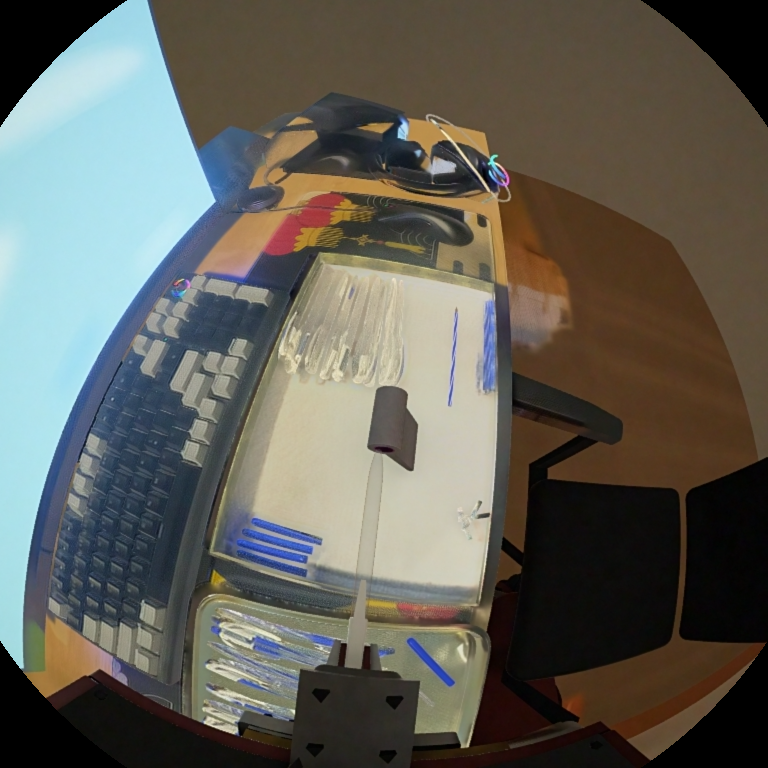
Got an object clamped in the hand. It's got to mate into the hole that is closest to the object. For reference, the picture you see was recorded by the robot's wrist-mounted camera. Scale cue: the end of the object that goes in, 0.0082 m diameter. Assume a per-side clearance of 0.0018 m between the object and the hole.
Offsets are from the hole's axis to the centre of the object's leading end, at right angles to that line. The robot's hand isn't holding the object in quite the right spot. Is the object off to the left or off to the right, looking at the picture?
It's off to the left.
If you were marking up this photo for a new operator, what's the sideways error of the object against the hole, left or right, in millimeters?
Left, 3.3 mm
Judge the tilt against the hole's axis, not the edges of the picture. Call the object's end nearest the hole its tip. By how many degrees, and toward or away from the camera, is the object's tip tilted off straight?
11 degrees, away from the camera.
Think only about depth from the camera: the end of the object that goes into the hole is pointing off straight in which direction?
Away from the camera
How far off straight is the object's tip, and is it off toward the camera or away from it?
11°, away from the camera
